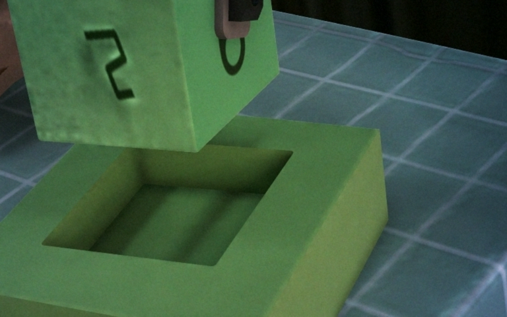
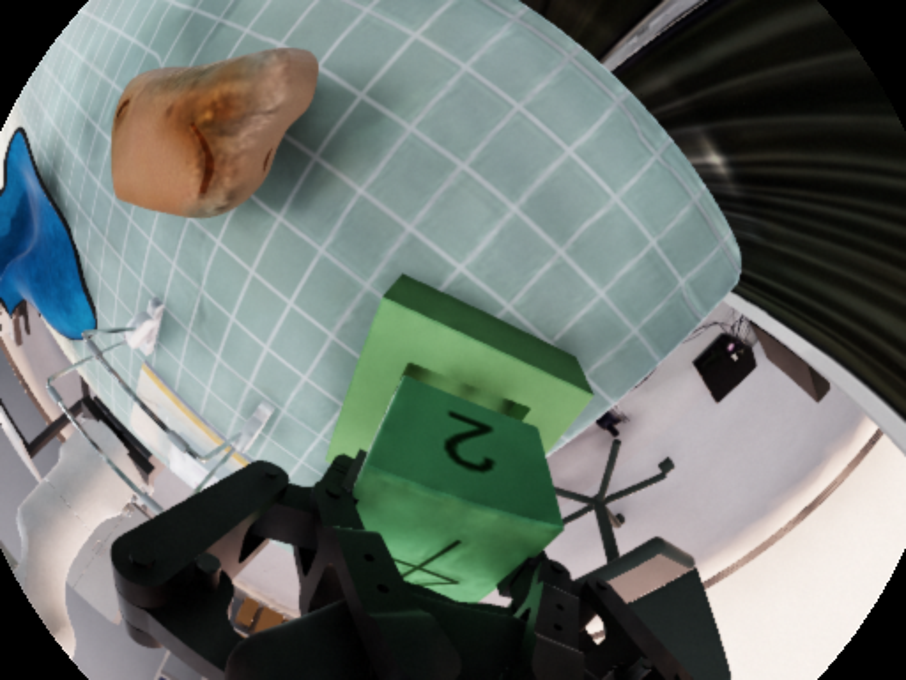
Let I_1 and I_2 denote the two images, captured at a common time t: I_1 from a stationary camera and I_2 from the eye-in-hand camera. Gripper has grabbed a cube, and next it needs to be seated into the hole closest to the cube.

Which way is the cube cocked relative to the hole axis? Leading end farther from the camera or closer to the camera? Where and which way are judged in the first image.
closer

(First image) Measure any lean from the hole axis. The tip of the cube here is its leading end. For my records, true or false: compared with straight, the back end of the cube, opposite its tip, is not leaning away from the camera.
False

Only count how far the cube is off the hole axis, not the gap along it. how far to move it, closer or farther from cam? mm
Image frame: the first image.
closer, 13 mm

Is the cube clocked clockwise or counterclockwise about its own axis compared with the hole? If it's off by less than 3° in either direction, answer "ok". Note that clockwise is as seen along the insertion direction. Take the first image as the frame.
ok

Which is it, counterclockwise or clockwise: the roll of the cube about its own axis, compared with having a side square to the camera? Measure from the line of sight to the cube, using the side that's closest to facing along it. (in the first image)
clockwise

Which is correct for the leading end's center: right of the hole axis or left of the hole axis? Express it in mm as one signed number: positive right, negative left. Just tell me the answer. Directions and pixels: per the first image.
4

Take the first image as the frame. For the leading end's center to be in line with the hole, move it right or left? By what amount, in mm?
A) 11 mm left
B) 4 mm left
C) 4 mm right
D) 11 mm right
B

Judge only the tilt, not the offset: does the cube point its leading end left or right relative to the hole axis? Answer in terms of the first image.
left

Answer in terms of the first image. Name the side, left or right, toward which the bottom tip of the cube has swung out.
left
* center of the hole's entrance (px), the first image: [171, 196]
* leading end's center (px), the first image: [163, 106]
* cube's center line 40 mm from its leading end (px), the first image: [146, 9]
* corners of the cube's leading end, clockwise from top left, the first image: [37, 141], [136, 64], [280, 74], [195, 157]
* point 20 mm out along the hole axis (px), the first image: [162, 153]
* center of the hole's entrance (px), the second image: [443, 433]
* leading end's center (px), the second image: [440, 456]
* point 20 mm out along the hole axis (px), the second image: [439, 456]
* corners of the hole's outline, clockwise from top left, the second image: [410, 355], [531, 408], [468, 489], [367, 450]
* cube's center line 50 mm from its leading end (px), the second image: [429, 533]
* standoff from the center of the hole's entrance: 33 mm
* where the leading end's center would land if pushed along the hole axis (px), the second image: [446, 415]
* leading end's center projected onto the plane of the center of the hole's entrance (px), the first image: [177, 177]

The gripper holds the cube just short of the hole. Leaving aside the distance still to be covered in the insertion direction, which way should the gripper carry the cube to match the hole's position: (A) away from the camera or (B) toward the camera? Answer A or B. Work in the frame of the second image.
A

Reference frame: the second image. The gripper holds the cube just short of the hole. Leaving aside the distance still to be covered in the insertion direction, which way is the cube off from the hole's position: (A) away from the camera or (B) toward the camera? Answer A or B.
B
